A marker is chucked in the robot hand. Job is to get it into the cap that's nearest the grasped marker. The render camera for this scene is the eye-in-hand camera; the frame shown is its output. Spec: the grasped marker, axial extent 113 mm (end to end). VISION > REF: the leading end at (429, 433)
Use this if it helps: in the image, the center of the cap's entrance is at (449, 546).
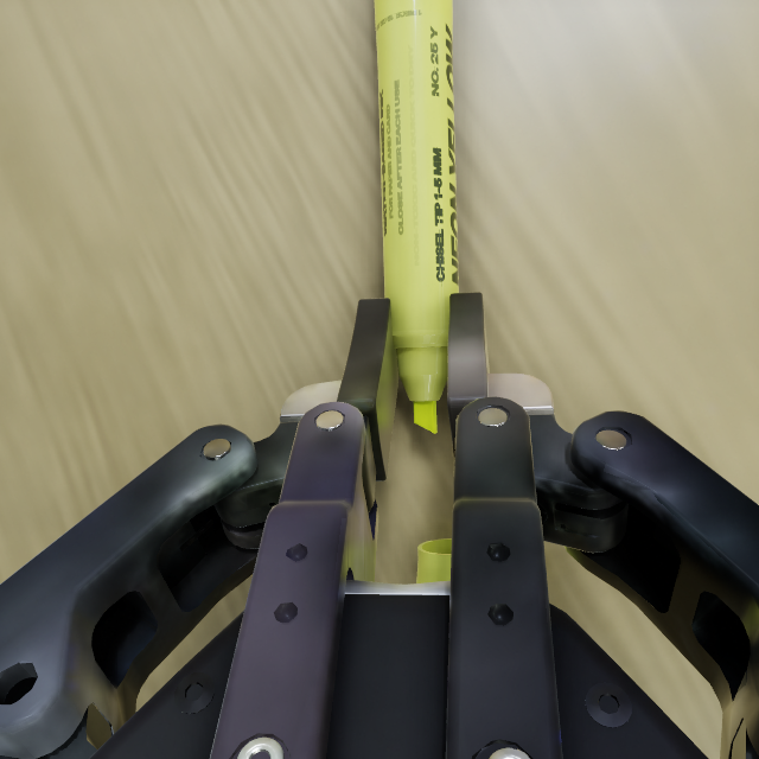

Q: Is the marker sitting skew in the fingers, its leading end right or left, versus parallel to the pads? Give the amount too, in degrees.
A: Left, 0.3°
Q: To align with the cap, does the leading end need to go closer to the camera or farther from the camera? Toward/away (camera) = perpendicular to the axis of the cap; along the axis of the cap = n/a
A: Farther
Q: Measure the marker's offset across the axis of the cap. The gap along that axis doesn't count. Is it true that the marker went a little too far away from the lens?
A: No
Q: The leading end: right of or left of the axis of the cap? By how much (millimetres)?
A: Left, 3 mm
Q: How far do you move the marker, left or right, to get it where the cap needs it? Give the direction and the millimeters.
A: 3 mm right
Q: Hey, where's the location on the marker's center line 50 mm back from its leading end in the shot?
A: (423, 213)
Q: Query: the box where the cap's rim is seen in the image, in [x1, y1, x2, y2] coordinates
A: [421, 539, 477, 553]
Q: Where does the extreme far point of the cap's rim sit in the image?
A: (448, 539)
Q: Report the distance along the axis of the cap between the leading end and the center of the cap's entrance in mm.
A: 27 mm
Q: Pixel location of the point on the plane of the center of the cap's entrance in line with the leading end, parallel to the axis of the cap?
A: (435, 549)
